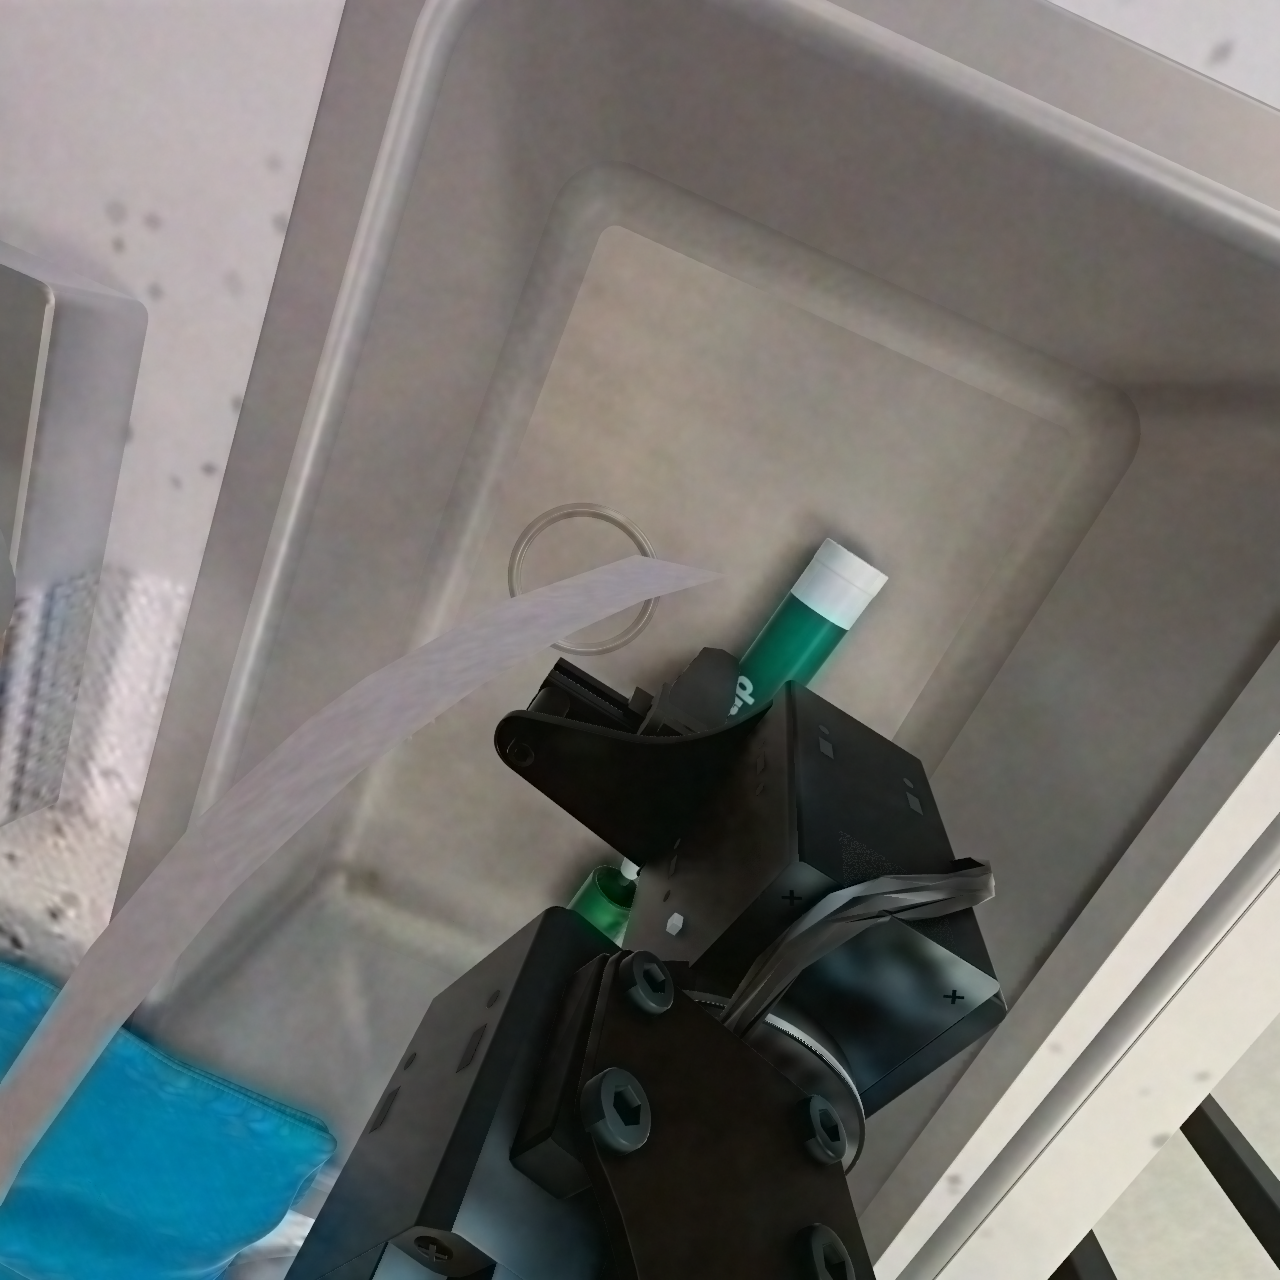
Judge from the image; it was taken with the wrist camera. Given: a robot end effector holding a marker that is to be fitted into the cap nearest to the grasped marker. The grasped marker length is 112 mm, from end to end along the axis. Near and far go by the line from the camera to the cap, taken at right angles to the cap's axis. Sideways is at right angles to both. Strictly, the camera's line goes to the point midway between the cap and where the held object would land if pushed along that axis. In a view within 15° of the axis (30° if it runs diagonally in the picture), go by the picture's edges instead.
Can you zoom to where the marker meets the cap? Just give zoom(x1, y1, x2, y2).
zoom(570, 850, 670, 950)
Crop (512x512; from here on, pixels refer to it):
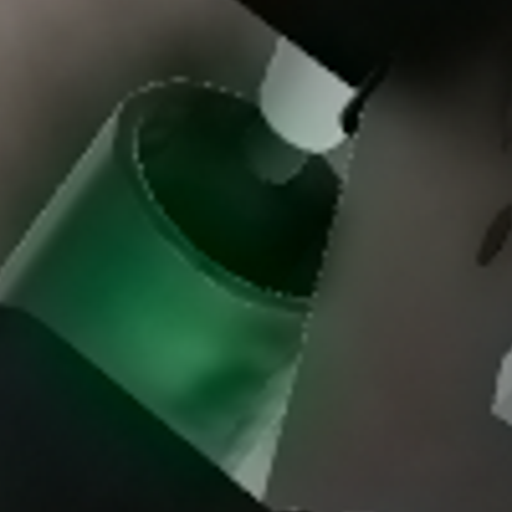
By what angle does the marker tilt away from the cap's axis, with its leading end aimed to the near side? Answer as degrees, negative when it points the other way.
-0.5
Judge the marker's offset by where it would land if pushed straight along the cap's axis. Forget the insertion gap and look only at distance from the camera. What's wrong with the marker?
Too far from the camera.
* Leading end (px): x=263, y=164
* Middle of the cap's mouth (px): x=247, y=192
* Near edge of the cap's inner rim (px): x=204, y=251
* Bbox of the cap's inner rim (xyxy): [139, 96, 354, 293]
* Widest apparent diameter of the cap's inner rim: 253 px
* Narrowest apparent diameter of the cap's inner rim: 140 px
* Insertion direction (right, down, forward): [-0.52, 0.81, 0.27]
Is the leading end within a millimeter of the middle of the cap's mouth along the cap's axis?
Yes
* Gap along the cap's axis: 0.7 mm
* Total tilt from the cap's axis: 0.5°
